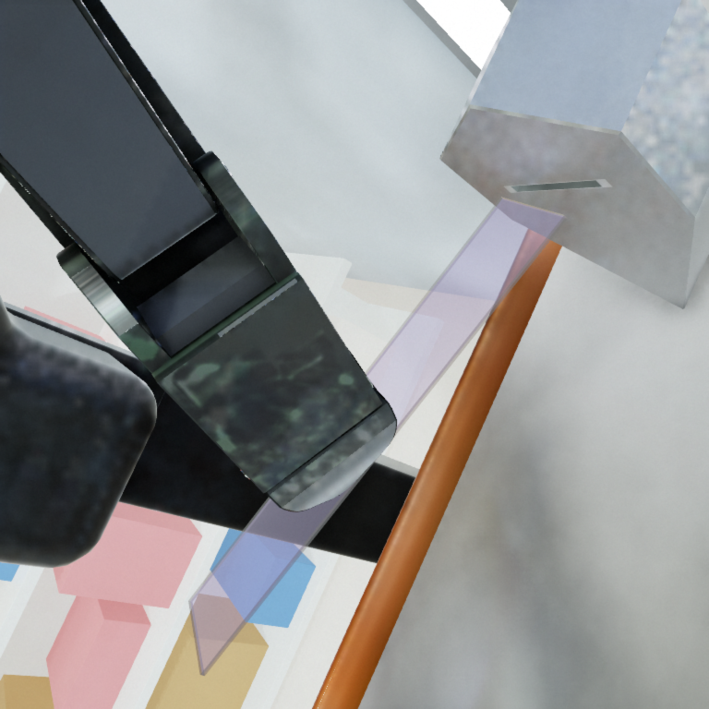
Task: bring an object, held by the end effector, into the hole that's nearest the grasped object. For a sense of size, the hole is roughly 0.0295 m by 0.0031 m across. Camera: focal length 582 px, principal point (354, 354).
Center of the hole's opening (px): (553, 186)
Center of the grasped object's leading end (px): (531, 206)
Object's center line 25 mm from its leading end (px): (474, 279)
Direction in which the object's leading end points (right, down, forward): [0.61, -0.79, -0.11]
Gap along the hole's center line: 7.4 mm
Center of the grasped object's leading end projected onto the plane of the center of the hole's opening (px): (543, 182)
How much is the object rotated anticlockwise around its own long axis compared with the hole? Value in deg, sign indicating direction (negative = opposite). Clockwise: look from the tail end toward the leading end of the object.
1
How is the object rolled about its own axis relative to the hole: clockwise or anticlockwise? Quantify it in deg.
1 degree anticlockwise
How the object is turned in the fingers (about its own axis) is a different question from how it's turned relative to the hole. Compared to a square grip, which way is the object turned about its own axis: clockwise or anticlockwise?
Anticlockwise
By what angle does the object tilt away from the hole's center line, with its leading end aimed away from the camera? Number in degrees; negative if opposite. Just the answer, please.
-7
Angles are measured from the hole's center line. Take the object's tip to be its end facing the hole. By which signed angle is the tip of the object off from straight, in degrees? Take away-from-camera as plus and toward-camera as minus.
-7°
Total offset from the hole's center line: 2.9 mm
